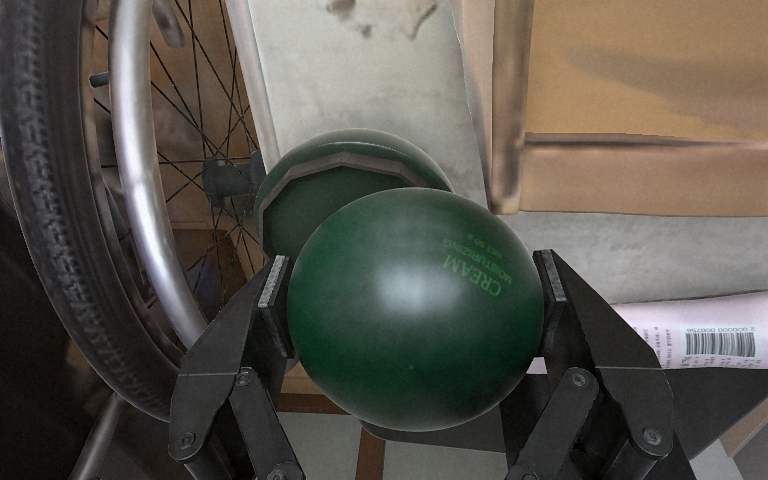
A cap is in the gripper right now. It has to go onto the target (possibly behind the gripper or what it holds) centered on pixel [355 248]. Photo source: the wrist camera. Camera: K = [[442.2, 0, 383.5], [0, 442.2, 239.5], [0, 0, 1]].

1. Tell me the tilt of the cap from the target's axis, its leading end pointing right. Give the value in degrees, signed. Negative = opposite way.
2
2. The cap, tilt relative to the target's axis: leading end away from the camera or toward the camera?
Away
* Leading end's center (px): (412, 309)
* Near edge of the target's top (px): (359, 162)
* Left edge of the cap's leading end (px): (290, 293)
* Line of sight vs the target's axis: 43°
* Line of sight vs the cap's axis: 28°
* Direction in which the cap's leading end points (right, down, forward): [0.08, -0.33, 0.94]
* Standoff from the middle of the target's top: 26 mm
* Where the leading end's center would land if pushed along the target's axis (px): (414, 252)
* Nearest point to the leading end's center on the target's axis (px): (344, 304)
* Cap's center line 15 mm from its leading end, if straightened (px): (411, 350)
